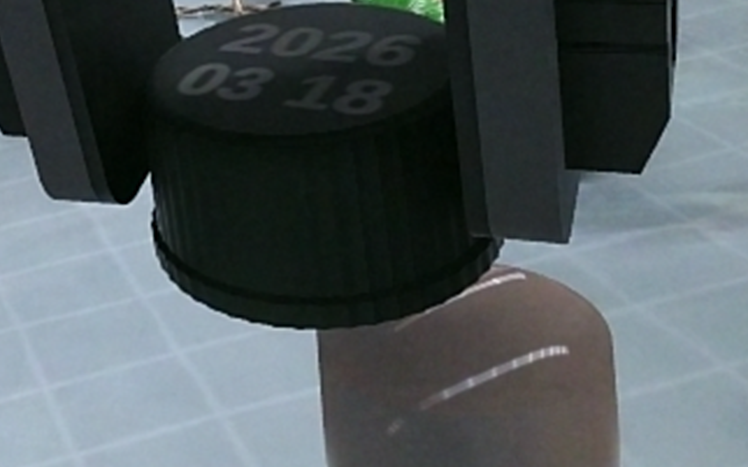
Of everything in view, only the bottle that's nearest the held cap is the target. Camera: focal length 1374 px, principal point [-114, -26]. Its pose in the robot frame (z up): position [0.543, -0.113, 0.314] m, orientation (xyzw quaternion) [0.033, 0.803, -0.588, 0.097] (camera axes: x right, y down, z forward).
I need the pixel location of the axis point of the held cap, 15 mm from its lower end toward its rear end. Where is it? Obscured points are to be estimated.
[303, 82]

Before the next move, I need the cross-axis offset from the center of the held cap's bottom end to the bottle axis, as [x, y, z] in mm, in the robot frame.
[-10.4, 2.4, 0.0]

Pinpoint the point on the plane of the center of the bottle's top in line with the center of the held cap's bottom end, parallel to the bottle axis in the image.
[335, 332]

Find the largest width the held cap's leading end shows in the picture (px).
351 px

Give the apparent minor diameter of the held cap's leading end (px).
187 px

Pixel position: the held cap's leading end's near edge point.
[326, 332]

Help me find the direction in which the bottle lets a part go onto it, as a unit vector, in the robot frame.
[0.00, 0.00, -1.00]

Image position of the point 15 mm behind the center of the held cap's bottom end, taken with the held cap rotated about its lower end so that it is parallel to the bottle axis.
[306, 78]

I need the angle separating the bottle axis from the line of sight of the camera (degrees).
56 degrees

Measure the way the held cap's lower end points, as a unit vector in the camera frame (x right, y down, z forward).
[0.22, 0.91, 0.34]

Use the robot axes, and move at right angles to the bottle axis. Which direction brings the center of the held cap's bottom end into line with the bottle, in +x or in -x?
-x

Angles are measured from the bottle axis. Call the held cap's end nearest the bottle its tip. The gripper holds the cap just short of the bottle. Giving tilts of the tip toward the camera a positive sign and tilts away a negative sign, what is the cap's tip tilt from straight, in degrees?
-3°

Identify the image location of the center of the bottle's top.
[458, 331]

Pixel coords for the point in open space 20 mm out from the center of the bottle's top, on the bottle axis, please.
[441, 132]

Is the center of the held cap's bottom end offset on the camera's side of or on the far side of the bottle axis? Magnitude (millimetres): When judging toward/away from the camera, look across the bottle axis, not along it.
0.0 mm

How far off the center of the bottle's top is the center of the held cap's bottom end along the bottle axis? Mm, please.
11.0 mm
